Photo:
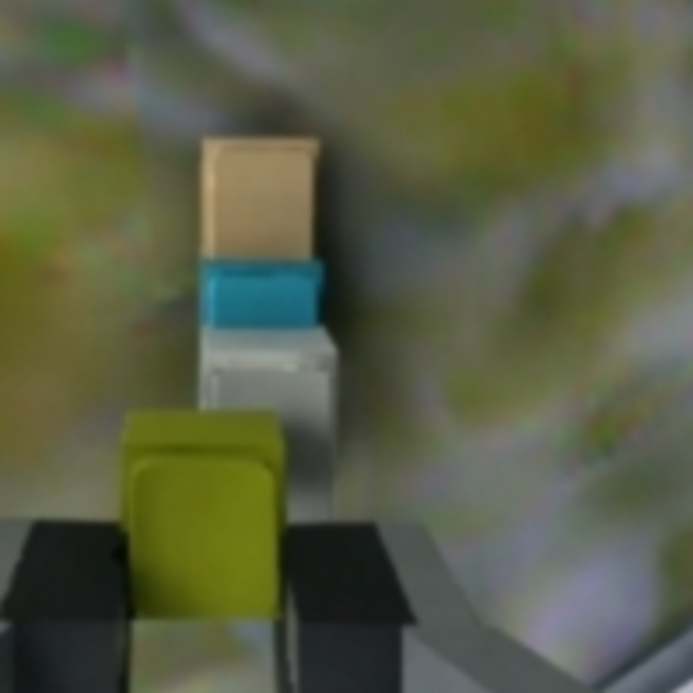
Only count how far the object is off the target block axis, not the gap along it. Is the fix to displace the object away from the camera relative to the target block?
Yes
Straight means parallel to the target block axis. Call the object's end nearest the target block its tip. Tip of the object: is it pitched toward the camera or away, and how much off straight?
Away, 5°
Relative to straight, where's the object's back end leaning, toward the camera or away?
It's leaning toward the camera.
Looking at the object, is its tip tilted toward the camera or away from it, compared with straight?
away
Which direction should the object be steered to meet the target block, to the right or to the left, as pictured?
It should be steered to the right.
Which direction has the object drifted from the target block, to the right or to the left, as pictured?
It has drifted to the left.
